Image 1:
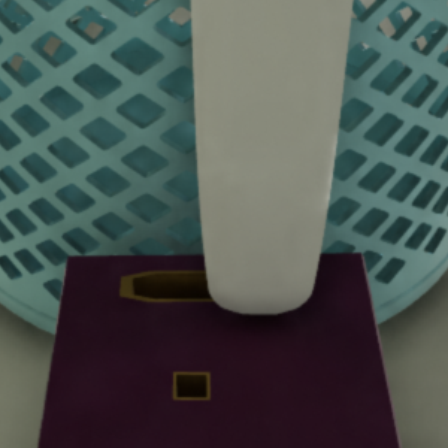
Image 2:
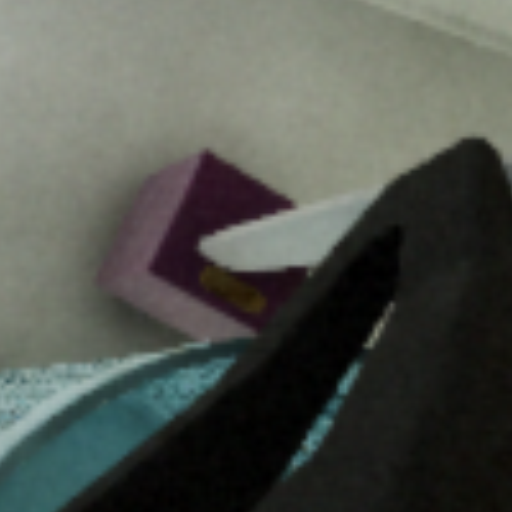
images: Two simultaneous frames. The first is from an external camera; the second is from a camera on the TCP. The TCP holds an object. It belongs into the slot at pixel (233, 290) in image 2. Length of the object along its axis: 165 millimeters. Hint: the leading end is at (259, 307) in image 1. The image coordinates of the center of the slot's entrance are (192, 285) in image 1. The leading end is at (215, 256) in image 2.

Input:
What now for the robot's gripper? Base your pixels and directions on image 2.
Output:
Shift the object 6.7 mm down in the image and 2.7 mm away from the camera. Then push it straight in.
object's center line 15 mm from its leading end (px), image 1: (262, 174)
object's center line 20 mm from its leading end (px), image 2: (261, 247)
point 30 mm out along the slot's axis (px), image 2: (308, 279)
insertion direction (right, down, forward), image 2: [-0.41, 0.21, 0.89]
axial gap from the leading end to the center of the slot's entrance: 0.6 mm
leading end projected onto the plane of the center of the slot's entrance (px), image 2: (214, 256)
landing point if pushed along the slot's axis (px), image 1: (259, 312)
